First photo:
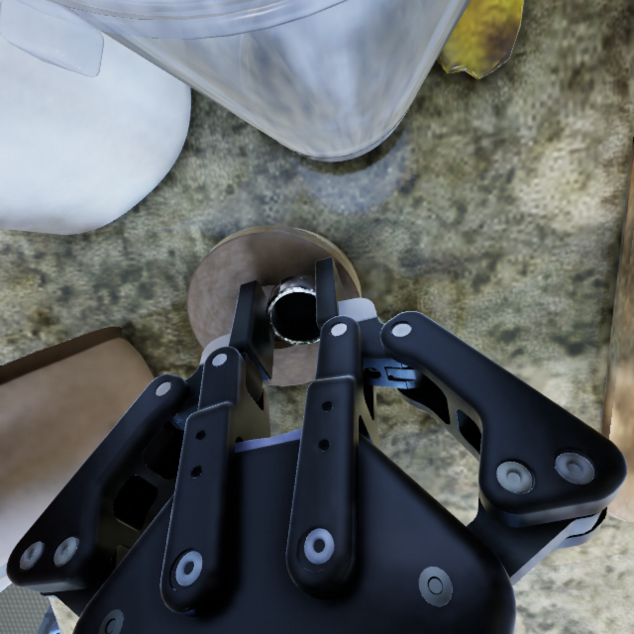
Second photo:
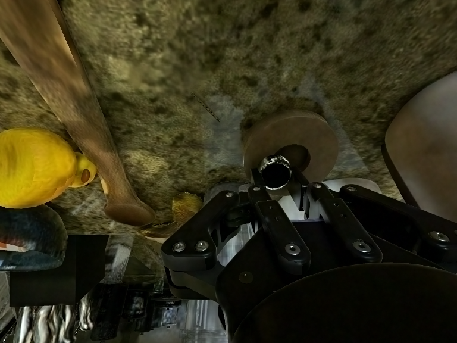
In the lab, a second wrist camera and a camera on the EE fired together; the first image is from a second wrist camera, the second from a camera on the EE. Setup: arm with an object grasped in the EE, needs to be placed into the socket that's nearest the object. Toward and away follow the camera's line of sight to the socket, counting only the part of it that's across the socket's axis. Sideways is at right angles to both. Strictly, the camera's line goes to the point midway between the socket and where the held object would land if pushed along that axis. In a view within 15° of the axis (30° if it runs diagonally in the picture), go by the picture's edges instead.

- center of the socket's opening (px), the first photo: [274, 318]
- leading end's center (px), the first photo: [301, 304]
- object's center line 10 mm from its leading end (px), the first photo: [299, 316]
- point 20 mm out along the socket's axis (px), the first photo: [266, 343]
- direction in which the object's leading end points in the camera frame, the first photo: [0.01, -0.54, 0.84]
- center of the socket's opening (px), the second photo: [290, 161]
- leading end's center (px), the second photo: [273, 169]
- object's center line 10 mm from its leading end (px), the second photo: [275, 175]
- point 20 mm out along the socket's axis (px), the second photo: [297, 175]
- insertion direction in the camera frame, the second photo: [-0.01, -0.58, 0.82]
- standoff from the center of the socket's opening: 2.7 mm
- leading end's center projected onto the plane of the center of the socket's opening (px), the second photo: [272, 167]
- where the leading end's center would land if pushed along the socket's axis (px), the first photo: [301, 301]

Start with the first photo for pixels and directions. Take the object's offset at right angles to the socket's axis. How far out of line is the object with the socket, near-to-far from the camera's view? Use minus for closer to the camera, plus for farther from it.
-12.3 mm

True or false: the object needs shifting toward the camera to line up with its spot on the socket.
False

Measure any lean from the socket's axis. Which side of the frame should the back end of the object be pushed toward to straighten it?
Left

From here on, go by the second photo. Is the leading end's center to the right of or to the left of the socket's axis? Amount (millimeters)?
15.8 mm left
